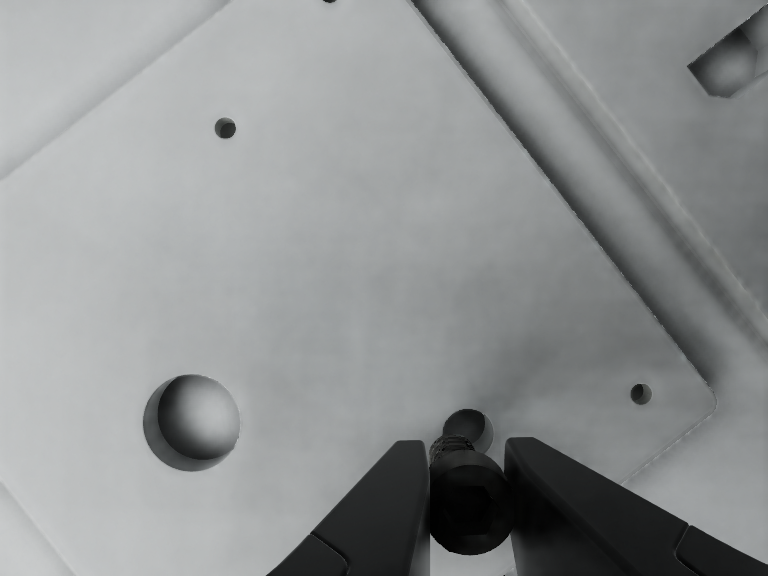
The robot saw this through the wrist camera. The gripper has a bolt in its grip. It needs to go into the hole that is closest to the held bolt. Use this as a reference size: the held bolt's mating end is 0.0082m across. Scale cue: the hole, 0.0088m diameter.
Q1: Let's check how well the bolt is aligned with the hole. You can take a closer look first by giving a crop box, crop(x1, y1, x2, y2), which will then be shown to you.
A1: crop(350, 370, 510, 530)
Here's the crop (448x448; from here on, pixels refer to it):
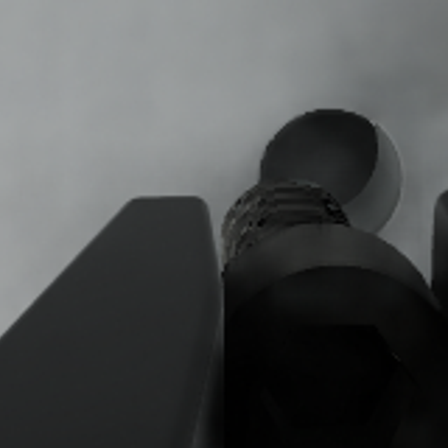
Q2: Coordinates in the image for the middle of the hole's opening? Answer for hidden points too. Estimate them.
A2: (330, 179)
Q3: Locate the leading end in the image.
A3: (284, 240)
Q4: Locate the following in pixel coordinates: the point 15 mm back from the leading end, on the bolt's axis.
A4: (309, 311)
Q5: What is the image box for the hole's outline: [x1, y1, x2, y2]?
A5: [261, 110, 400, 248]
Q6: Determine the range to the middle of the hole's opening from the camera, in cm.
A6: 13.3 cm
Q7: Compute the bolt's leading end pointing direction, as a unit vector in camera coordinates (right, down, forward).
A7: [0.00, -0.03, 1.00]
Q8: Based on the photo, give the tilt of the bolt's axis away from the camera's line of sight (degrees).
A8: 16
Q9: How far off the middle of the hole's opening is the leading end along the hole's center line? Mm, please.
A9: Unclear when looking along the axis: roughly 0 to 5 mm. A side view would help.
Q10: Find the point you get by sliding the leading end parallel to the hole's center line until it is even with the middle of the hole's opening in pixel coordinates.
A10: (280, 230)
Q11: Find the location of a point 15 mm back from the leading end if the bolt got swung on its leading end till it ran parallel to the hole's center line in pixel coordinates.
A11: (311, 305)
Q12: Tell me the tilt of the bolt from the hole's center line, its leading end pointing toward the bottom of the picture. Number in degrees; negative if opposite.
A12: -1
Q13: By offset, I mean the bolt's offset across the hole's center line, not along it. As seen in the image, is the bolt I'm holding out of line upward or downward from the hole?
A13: downward
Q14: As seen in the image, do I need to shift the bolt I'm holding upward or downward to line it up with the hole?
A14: upward
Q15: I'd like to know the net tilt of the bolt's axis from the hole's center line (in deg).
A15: 1
